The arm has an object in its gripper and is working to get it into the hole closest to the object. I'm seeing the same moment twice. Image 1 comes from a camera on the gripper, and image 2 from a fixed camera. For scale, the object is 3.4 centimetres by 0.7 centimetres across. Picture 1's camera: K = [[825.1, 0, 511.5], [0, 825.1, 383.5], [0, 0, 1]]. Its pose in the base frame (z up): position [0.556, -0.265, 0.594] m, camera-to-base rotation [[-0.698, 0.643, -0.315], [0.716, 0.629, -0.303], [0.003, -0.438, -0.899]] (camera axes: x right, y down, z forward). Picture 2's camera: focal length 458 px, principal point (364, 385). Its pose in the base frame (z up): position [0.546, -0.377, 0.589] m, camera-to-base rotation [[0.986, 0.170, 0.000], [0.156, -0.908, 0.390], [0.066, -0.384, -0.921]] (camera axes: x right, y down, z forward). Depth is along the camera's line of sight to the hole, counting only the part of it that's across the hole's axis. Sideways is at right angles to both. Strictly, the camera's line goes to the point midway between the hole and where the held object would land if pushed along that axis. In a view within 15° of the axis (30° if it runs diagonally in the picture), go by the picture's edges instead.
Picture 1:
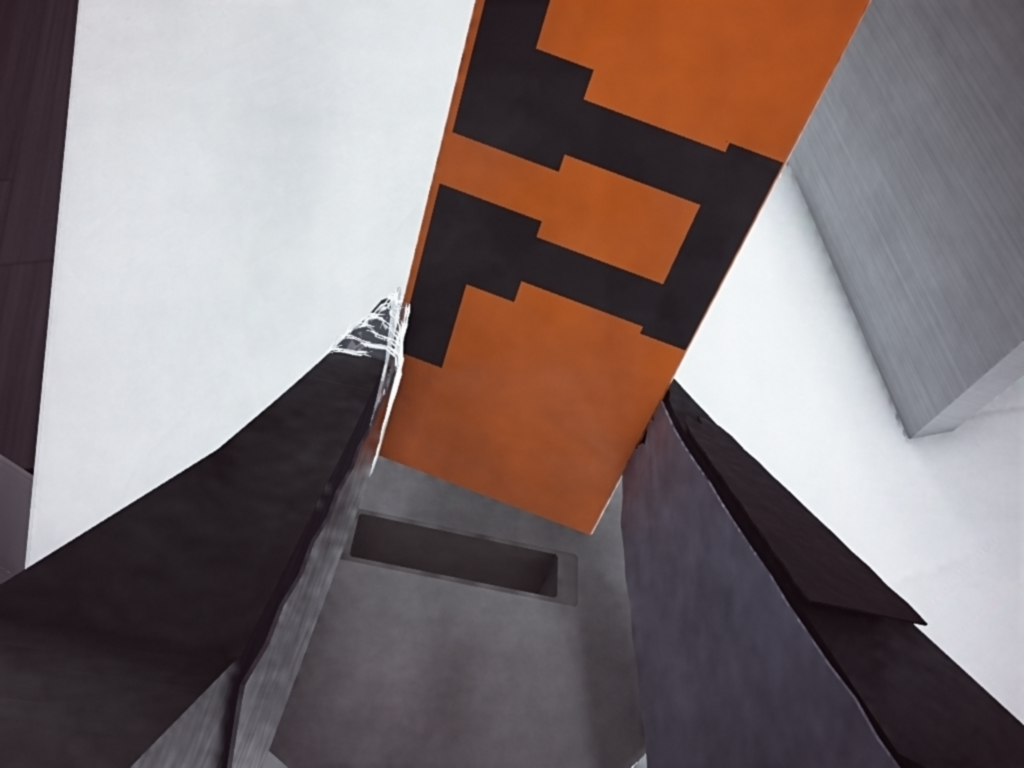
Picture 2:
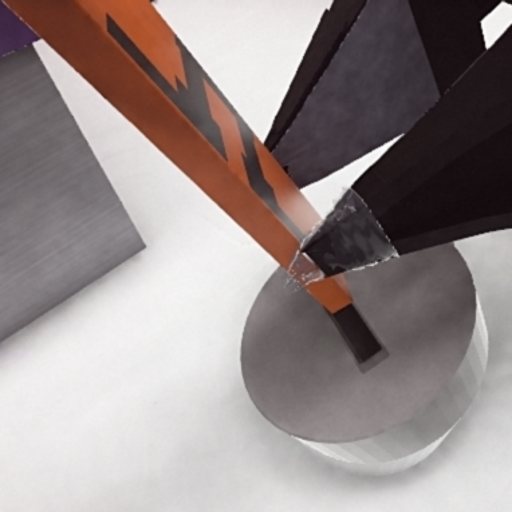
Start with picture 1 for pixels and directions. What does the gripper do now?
Swing the object's back end 5° nearer to the camera, pivoting on its leading end. Turn it 11° anticlockwise, as seen from its back end. Shift the object 5.8 mm further from the camera. Then guide it straight in.
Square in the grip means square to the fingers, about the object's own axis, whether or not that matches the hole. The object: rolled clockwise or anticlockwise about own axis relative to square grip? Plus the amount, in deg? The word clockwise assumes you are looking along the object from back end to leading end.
14° clockwise
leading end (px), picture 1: (484, 478)
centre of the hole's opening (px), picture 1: (457, 555)
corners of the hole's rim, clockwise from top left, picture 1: (359, 513), (557, 554), (557, 598), (348, 556)
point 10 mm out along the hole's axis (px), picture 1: (470, 521)
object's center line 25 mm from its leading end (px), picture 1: (534, 344)
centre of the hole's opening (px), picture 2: (347, 319)
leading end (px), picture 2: (327, 264)
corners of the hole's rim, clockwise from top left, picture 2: (315, 294), (335, 279), (382, 348), (359, 364)
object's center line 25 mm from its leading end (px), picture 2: (275, 206)
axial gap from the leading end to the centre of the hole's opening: 27.6 mm
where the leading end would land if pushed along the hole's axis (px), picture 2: (362, 313)
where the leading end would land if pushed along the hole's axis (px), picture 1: (445, 581)
